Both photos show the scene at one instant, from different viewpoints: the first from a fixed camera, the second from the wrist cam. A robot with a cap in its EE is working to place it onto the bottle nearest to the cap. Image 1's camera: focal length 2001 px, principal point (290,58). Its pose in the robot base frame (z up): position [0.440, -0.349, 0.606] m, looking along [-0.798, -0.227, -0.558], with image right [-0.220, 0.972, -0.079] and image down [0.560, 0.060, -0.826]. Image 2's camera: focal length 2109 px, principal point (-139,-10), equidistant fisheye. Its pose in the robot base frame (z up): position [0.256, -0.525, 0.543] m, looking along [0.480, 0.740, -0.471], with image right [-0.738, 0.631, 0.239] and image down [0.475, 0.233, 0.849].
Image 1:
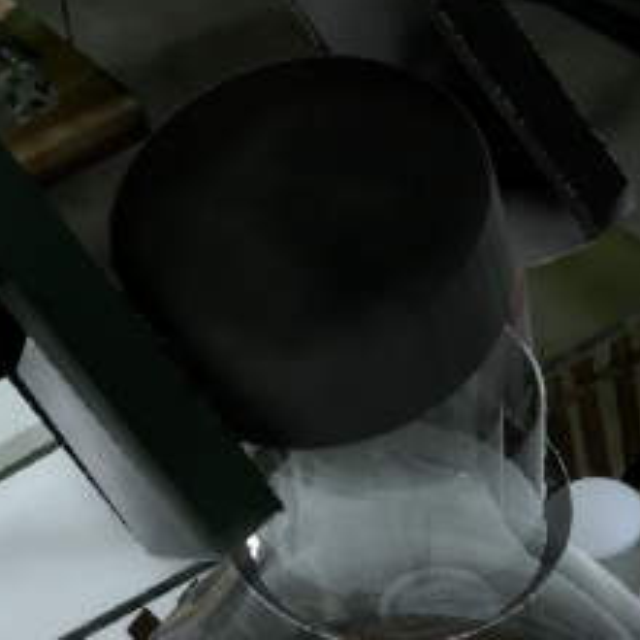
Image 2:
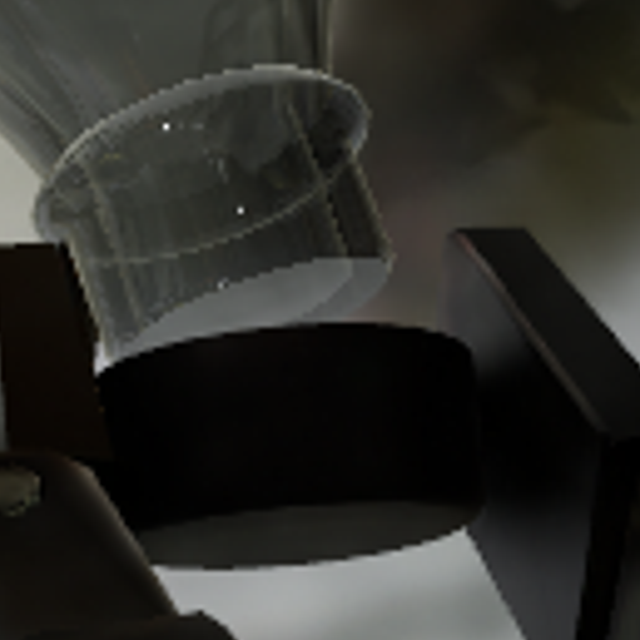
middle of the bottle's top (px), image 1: (387,382)
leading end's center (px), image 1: (327,291)
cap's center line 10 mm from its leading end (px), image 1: (301,211)
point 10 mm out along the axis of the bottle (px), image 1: (380,287)
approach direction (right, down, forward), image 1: [0.08, 0.83, 0.56]
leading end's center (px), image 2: (278,376)
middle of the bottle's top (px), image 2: (253,322)
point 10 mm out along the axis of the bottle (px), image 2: (291,436)
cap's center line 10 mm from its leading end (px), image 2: (288,503)
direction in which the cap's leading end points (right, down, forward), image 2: [-0.02, -0.91, 0.42]
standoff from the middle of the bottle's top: 6 mm
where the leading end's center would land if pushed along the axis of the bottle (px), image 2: (252,300)
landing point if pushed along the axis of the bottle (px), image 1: (332,351)

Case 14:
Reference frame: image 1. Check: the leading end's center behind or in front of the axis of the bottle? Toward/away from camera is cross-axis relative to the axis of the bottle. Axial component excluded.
behind

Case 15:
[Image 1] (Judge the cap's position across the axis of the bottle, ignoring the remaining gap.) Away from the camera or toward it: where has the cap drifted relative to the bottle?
Away from it

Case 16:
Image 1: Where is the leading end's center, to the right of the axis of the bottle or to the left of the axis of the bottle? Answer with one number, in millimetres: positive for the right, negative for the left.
-4

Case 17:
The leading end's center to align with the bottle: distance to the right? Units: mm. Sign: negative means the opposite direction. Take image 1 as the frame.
4

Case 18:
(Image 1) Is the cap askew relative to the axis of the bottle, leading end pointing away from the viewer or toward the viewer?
away

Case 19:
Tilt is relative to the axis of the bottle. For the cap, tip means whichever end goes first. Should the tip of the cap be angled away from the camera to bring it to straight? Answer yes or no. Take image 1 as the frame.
no
